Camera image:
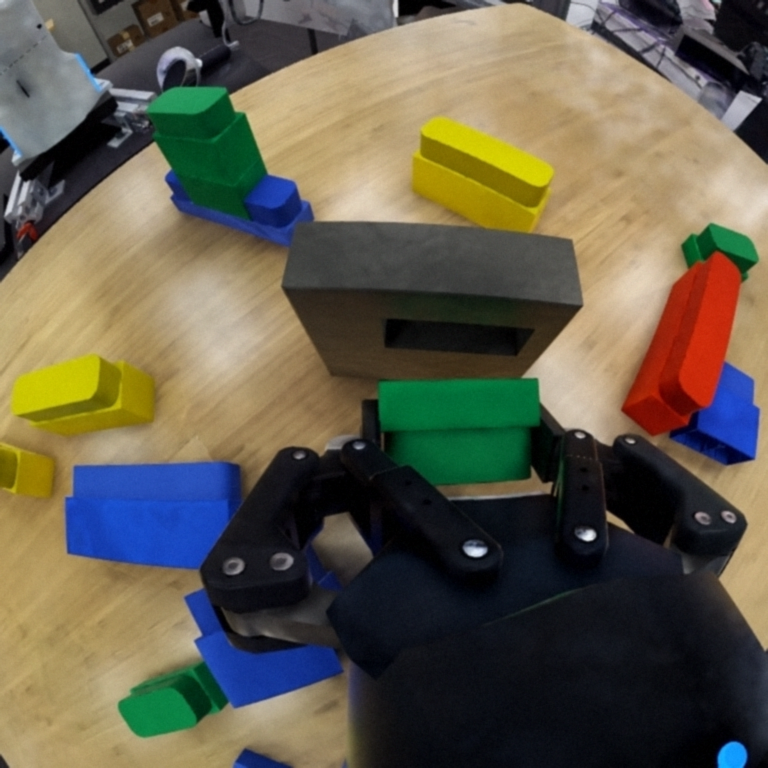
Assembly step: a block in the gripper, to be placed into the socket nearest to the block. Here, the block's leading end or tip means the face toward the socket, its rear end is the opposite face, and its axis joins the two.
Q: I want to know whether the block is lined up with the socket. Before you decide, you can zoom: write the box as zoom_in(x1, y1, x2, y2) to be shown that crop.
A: zoom_in(320, 240, 620, 540)
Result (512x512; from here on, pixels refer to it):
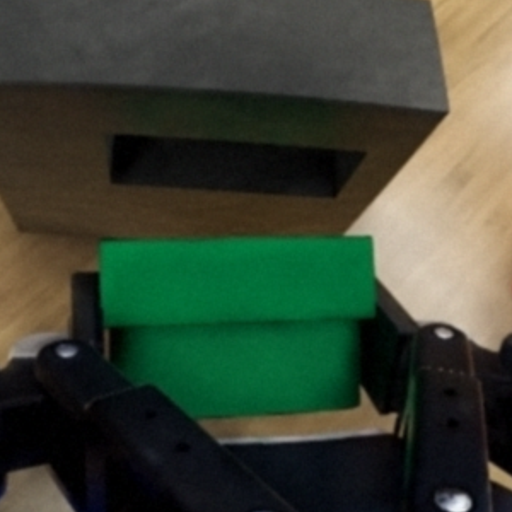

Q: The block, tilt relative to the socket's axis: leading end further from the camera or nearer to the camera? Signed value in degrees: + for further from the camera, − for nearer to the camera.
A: -10

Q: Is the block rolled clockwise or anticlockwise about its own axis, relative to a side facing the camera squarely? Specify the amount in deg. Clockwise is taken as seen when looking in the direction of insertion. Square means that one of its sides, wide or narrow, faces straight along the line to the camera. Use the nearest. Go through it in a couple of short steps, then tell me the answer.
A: Across its leading end, its midline runs from [100, 249] to [351, 244]
Square to the camera, that would run from [102, 252] to [357, 241]
So it's rolled about 10° clockwise
Answer: clockwise, 10°

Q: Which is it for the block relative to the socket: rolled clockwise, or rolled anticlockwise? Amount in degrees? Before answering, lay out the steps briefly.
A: Across its leading end, its midline runs from [100, 249] to [351, 244]
Matched to the socket, that would run from [100, 250] to [353, 243]
So it's rolled about 3° clockwise
Answer: clockwise, 3°

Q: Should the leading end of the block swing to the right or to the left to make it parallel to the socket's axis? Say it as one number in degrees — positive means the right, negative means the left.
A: 4
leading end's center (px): [229, 247]
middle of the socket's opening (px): [231, 168]
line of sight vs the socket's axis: 66°
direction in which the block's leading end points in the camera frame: [-0.02, -0.99, 0.13]
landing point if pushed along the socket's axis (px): [231, 165]
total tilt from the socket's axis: 11°
